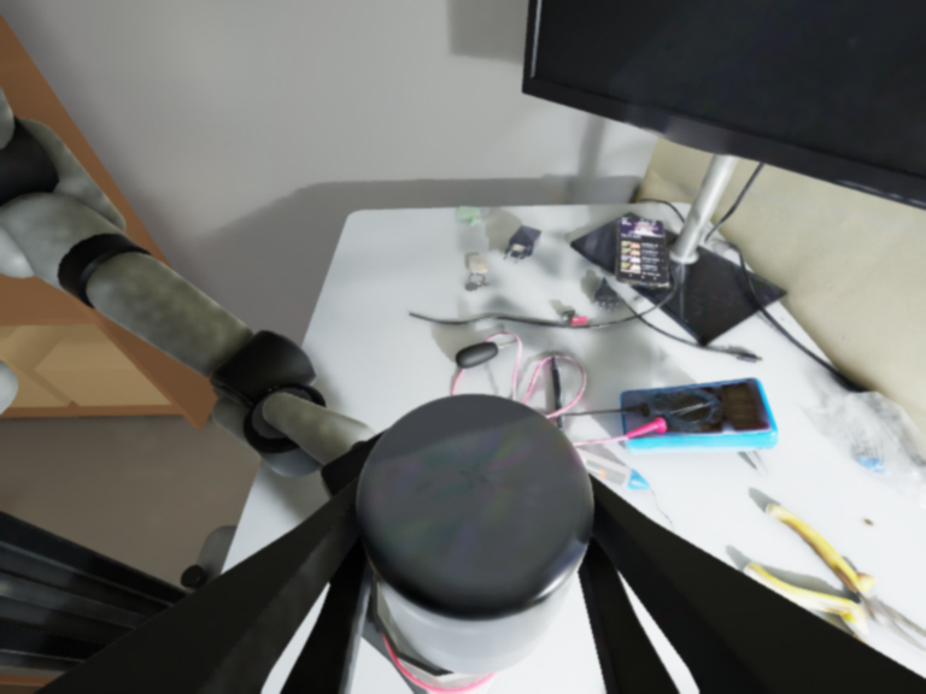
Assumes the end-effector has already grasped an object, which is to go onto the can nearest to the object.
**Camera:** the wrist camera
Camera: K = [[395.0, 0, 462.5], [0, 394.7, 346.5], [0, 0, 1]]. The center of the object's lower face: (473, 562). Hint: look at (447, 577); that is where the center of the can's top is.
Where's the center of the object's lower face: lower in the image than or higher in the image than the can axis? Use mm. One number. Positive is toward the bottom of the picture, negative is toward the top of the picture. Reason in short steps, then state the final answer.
Leading end at (473, 562), can at (447, 577)
Gap along the axis ≈ 5.4 mm
Pushed straight on, it lands at (473, 567)
Its miss has a component of 9.9 px toward the top of the picture
Scale that way ≈ 3.57 px/mm
Offset = 9.9 / 3.57 = 2.8 mm
Answer: -2.8
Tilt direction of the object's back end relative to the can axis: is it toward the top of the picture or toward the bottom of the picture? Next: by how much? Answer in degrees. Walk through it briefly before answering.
Leading end at (473, 562)
50 mm back along its center line: (474, 477)
If it were straight, that would be at (474, 496)
The difference has a component of 20.1 px toward the top of the picture
At about 4.47 px/mm, that's 20.1 / 4.47 = 4.5 mm
Its back end leans asin(4.5 / 50) = 5° that way, so its leading end points toward the bottom of the picture
Answer: Up, 5 degrees
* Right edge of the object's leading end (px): (561, 561)
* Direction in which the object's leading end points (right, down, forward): [0.02, 0.74, 0.67]
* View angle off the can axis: 13 degrees
